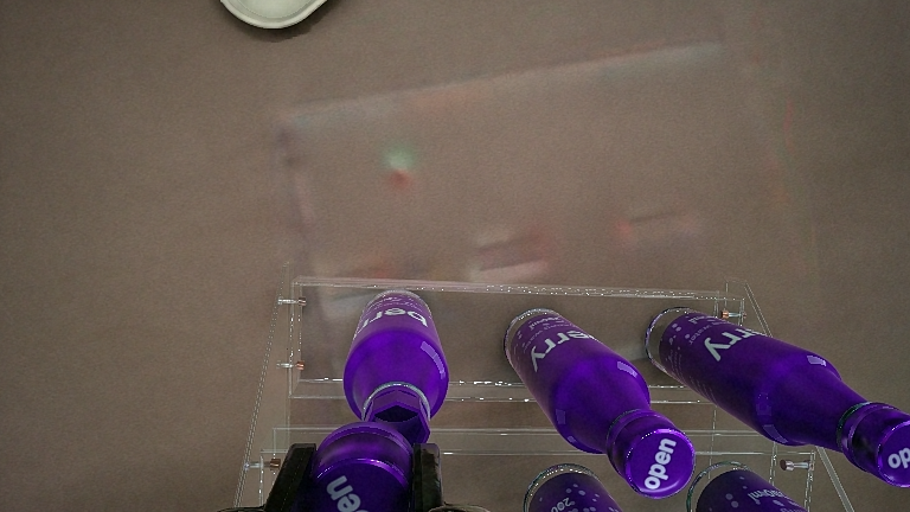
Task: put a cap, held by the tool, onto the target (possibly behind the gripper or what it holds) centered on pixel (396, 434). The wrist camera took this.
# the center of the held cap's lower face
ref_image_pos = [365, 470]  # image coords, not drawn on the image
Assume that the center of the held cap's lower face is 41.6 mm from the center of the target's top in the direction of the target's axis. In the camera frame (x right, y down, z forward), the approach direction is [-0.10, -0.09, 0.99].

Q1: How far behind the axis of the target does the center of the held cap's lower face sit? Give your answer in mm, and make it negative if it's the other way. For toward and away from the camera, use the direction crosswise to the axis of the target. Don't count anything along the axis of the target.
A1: -6.9

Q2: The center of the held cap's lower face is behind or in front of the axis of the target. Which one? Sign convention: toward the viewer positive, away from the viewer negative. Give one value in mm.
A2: +6.9

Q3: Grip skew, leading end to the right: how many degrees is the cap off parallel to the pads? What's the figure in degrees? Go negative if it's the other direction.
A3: +1

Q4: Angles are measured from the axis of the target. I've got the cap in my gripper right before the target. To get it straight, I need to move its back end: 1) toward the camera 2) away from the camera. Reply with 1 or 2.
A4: 1

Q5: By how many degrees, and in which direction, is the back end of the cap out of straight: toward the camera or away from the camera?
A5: 5°, away from the camera

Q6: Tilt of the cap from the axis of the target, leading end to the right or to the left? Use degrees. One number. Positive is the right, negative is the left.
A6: +2
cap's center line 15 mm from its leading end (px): [359, 502]
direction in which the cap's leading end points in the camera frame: [-0.06, -0.17, 0.98]
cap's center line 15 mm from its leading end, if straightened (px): [362, 497]
